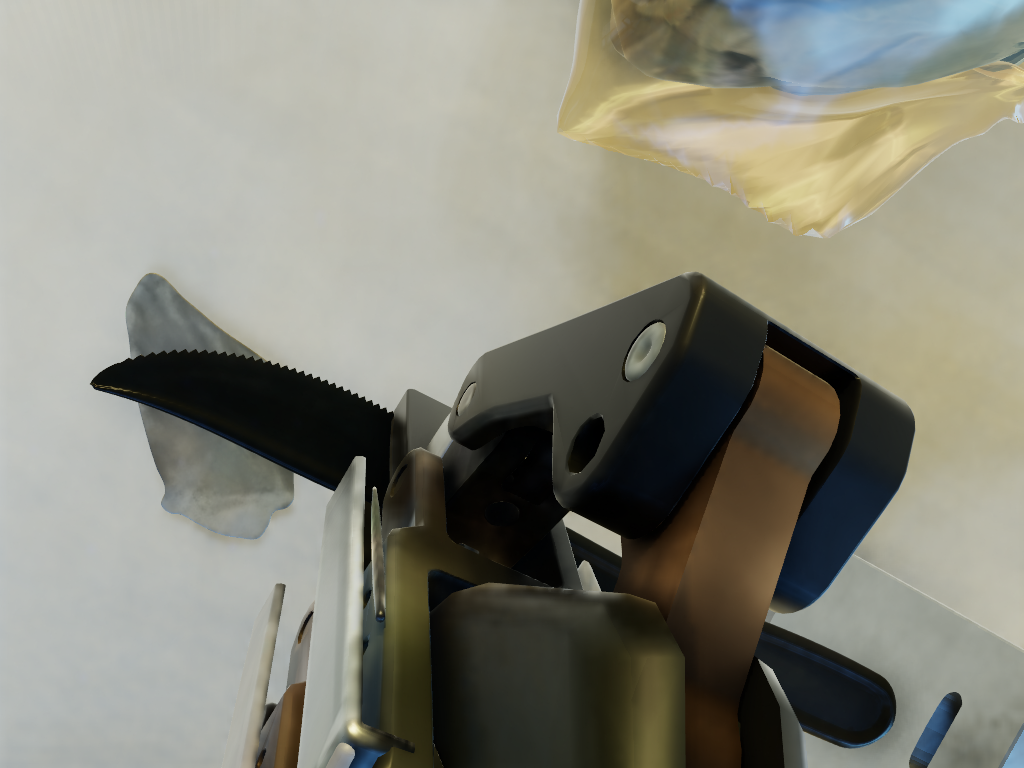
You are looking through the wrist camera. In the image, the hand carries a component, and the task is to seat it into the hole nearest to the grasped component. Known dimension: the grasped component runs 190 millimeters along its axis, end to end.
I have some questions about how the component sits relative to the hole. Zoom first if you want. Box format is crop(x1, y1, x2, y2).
crop(734, 478, 1024, 768)
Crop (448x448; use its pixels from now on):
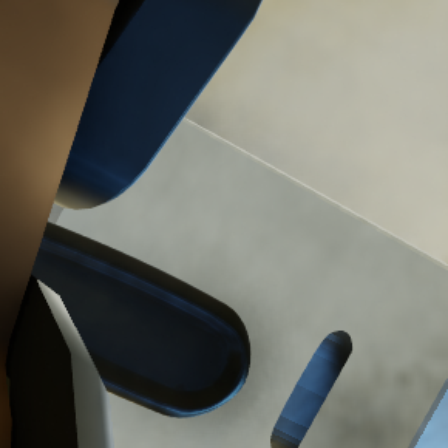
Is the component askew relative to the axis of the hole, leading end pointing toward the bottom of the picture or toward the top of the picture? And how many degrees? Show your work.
Leading end at [239, 380]
30 mm back along its center line: [89, 306]
If it were straight, that would be at [90, 308]
The difference has a component of 2.0 px toward the top of the picture
At about 6.89 px/mm, that's 2.0 / 6.89 = 0.3 mm
Its rear end leans asin(0.3 / 30) = 1° that way, so its leading end points toward the bottom of the picture
Answer: Down, 1°
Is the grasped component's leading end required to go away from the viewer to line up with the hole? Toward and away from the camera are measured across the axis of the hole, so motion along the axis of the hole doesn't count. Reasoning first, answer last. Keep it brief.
Leading end at [239, 380], hole at [309, 393]
Gap along the axis ≈ 8.3 mm
Pushed straight in, it lands at [278, 399]
Its miss has a component of 26.8 px away from the viewer
Scale that way ≈ 5.5 px/mm
Offset = 26.8 / 5.5 = 4.9 mm
Answer: No
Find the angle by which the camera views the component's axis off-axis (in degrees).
46°
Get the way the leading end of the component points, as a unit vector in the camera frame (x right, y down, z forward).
[0.85, 0.46, 0.25]
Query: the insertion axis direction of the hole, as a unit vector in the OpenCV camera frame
[0.85, 0.45, 0.27]
